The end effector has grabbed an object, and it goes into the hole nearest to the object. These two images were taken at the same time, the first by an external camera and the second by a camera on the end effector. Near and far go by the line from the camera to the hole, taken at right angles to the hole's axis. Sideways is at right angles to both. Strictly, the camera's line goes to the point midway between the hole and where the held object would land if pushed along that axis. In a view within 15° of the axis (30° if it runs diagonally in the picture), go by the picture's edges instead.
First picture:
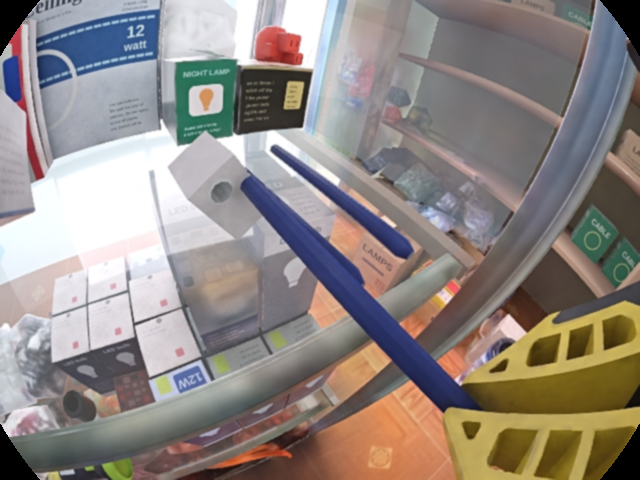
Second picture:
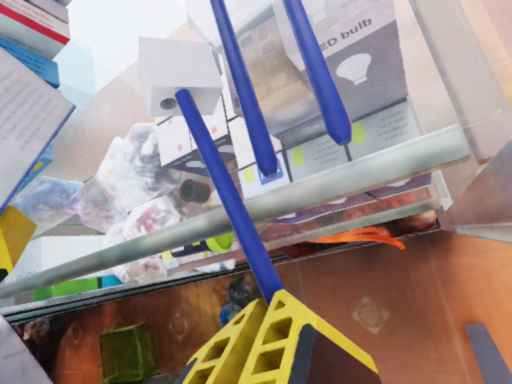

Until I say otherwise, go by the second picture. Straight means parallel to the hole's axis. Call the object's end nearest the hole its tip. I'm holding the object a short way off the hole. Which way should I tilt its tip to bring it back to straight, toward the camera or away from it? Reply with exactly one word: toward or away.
away

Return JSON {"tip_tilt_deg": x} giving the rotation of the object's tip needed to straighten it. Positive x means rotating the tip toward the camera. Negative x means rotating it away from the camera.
{"tip_tilt_deg": -6}

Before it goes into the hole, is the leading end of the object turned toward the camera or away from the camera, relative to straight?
toward

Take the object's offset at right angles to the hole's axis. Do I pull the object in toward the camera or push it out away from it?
Push it out away from the camera, 8 mm.

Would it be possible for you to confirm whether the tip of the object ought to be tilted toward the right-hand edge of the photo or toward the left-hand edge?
It ought to be tilted toward the right-hand edge.

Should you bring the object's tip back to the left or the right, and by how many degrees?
The right, 8°

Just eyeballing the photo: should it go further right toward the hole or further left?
It should go further left.

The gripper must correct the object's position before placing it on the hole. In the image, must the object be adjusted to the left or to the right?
To the left

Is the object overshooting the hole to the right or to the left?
right
